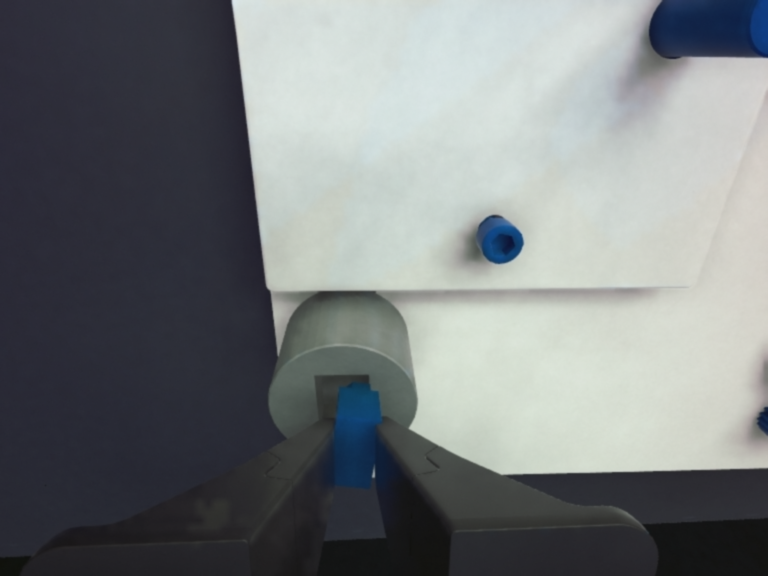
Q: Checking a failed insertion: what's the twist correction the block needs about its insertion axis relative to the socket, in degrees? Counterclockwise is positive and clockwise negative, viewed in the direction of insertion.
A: 10°
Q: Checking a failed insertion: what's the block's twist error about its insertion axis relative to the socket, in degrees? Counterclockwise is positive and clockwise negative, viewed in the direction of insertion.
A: -10°
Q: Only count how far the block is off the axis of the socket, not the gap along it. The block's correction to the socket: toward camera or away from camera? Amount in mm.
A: Away from camera, 2.7 mm.
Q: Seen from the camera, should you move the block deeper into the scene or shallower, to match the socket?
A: Deeper
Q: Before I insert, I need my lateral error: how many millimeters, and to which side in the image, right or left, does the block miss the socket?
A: 3.6 mm, right
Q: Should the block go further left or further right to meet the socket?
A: left
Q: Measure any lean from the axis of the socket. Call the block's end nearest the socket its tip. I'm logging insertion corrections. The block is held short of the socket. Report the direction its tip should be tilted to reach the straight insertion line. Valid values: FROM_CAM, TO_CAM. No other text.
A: TO_CAM
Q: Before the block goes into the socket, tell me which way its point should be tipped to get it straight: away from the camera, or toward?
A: Toward
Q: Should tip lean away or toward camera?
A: toward
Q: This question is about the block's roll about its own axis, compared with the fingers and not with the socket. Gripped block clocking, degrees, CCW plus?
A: -9°
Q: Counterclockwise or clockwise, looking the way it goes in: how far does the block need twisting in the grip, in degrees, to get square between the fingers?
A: counterclockwise, 9 degrees
